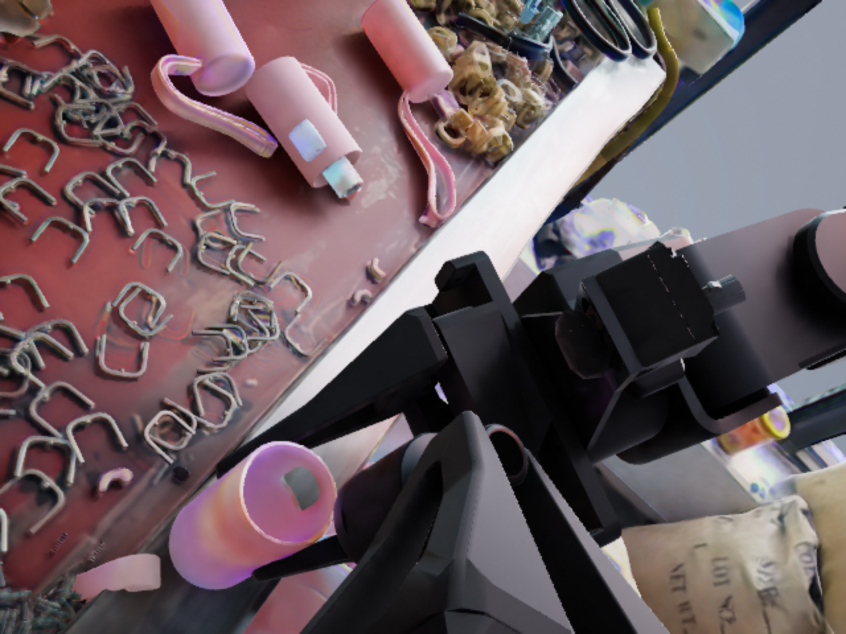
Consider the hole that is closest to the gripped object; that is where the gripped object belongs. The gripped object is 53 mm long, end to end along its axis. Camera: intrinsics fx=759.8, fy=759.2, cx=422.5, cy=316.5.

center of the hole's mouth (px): (289, 492)
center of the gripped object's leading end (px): (376, 523)
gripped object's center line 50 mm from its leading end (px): (497, 457)
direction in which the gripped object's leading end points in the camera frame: [-0.58, 0.47, 0.67]
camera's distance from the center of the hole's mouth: 22.5 cm
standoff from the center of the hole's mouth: 22.2 mm
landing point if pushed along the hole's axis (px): (336, 543)
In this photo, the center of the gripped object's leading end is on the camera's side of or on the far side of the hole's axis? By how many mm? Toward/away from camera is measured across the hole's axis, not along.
far side, 5.7 mm
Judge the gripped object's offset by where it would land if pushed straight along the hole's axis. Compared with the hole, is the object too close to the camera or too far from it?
Too far
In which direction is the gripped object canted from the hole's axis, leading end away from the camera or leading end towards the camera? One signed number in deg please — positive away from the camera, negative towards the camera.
-2
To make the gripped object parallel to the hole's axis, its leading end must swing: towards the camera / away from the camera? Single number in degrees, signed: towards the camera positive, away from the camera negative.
-2
